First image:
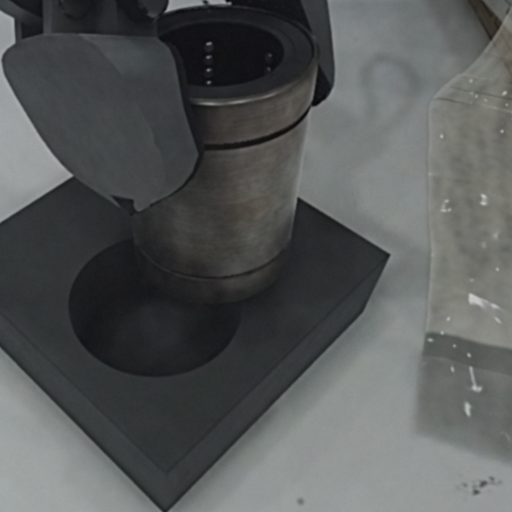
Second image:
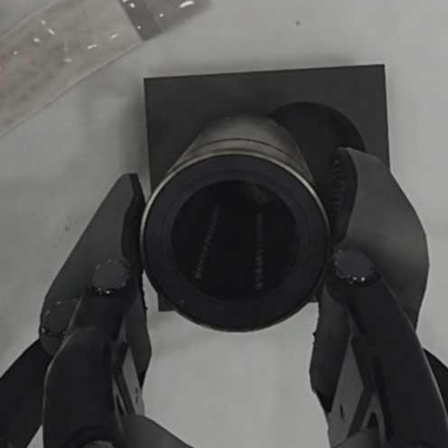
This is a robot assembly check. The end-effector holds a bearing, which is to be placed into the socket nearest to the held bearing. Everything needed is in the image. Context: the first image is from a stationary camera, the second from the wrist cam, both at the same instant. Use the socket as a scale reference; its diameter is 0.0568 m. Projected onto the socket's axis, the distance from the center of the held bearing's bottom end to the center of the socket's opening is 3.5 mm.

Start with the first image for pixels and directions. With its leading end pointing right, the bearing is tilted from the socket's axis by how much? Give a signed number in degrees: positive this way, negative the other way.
3
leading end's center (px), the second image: (245, 169)
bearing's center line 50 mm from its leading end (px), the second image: (239, 214)
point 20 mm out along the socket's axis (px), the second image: (312, 171)
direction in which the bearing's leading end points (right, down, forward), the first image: [0.06, 0.65, 0.76]
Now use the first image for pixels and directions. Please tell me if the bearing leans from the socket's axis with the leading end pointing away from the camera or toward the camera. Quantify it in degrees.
toward, 5°
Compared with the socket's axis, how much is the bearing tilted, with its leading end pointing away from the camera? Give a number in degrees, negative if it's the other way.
-5
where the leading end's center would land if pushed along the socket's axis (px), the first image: (210, 254)
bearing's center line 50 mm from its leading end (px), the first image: (213, 117)
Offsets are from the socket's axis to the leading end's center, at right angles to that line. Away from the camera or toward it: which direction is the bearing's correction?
Toward the camera.
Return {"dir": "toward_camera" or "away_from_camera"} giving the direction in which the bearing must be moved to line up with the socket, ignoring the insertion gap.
{"dir": "toward_camera"}
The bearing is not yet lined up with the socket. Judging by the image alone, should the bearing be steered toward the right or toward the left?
Toward the left
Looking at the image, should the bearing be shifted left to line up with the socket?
Yes
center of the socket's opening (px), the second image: (305, 163)
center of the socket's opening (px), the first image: (155, 300)
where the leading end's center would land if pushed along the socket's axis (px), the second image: (245, 168)
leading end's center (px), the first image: (211, 247)
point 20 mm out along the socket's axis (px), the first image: (154, 261)
